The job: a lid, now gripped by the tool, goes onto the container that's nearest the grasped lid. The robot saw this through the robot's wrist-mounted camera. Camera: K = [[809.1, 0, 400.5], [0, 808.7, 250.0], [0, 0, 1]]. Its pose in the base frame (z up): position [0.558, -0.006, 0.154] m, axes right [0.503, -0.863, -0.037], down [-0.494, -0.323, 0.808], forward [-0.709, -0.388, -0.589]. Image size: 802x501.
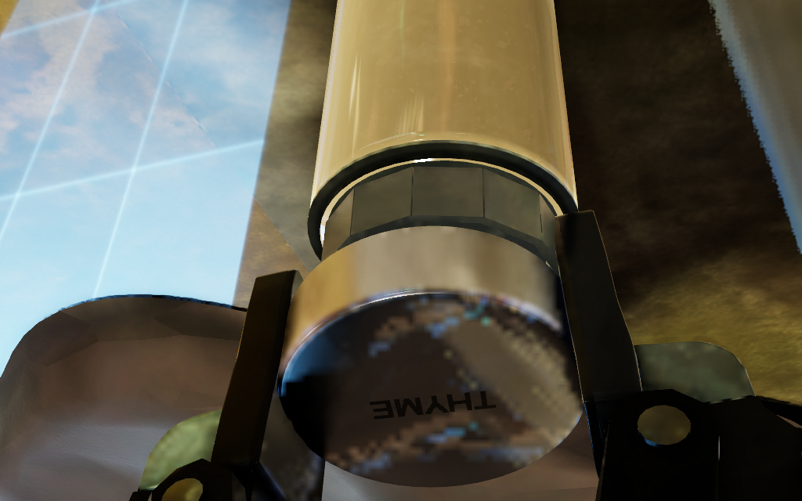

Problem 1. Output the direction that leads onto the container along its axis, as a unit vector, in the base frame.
[0.00, 0.00, -1.00]
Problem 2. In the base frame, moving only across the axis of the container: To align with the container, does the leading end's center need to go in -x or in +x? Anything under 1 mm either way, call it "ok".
+x
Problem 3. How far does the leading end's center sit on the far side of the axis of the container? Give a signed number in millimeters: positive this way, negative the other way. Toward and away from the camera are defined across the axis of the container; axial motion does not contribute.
3
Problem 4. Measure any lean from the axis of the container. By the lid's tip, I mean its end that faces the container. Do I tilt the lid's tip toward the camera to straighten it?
Yes.
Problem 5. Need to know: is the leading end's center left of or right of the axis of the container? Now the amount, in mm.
Left, 2 mm
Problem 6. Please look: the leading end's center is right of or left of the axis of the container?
Left
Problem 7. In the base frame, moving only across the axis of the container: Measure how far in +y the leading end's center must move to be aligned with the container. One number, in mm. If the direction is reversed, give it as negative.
0
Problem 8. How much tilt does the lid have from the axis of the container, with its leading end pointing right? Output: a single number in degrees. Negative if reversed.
-2.1
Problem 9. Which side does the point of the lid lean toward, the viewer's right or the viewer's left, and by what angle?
The viewer's left, 2.1°
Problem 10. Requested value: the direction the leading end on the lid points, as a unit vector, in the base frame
[-0.21, -0.09, -0.97]
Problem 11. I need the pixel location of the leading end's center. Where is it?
(430, 336)
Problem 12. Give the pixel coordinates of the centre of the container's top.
(442, 290)
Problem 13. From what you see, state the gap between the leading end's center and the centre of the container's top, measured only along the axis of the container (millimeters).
6 mm
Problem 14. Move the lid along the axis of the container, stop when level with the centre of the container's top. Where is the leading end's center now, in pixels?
(431, 301)
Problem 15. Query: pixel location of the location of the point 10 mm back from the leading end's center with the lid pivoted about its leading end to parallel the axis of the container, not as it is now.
(429, 396)
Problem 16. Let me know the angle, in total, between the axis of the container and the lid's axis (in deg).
13.1 degrees
